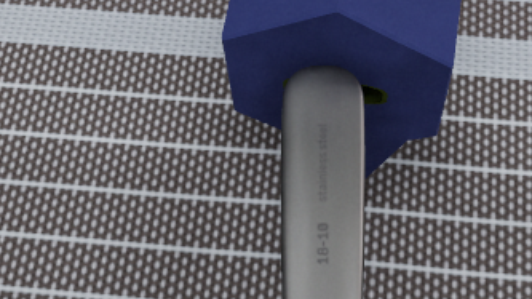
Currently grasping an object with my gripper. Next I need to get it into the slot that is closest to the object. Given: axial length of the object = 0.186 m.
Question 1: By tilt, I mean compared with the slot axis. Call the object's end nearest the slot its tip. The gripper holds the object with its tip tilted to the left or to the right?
The tip is tilted to the left.

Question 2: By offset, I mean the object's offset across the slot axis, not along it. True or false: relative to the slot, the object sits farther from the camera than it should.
False

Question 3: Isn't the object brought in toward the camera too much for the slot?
Yes

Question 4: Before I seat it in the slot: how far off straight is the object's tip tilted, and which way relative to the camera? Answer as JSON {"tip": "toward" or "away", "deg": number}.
{"tip": "away", "deg": 4}

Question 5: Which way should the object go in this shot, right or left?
It should go right.

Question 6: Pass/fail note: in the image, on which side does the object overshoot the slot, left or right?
Left

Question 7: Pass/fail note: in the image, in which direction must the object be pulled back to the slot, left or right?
Right
